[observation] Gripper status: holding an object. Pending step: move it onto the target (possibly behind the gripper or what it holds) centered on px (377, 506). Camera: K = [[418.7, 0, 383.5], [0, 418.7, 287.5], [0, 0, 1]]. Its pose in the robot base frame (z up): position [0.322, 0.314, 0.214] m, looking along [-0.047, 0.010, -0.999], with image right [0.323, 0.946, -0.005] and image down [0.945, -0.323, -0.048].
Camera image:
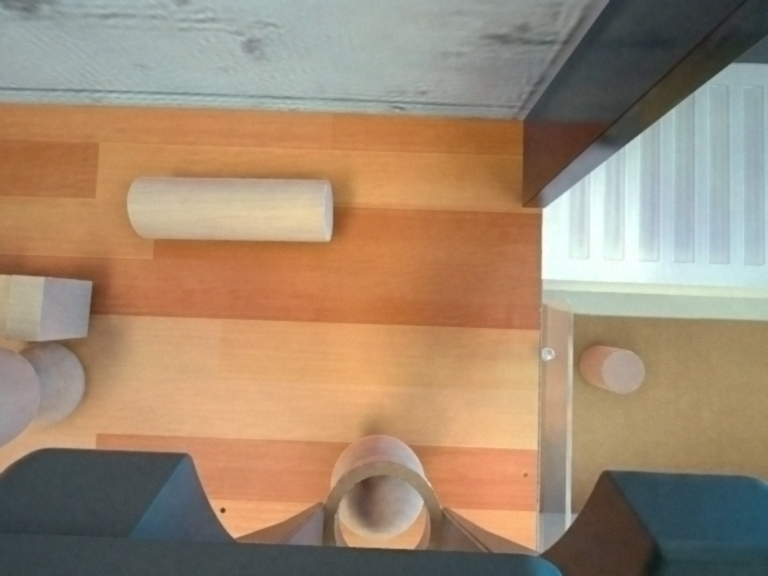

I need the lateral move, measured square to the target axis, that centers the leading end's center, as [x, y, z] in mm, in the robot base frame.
[-0.3, -2.1, 0.0]
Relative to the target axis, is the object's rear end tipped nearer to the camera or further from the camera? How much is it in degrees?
nearer, 12°
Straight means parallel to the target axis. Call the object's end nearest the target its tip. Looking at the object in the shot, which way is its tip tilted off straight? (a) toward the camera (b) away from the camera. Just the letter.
b
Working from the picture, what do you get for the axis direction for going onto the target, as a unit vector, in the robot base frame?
[0.00, 0.00, -1.00]
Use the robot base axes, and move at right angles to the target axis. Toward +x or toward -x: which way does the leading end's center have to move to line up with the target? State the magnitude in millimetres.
-x, 0.3 mm
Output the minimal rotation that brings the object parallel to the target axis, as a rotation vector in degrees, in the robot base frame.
[4, 11, 0]
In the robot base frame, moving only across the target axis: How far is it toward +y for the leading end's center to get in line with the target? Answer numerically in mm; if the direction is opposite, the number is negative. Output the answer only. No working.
-2.1
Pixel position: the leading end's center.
(382, 514)
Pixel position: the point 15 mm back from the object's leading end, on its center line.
(382, 526)
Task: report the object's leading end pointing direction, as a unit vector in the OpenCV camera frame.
[0.00, 0.26, 0.97]
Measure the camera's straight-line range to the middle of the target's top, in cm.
18.2 cm
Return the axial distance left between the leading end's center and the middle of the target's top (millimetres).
6.9 mm
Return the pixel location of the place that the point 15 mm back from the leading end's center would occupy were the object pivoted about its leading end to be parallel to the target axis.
(382, 536)
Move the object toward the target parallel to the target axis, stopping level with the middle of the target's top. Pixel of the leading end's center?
(382, 505)
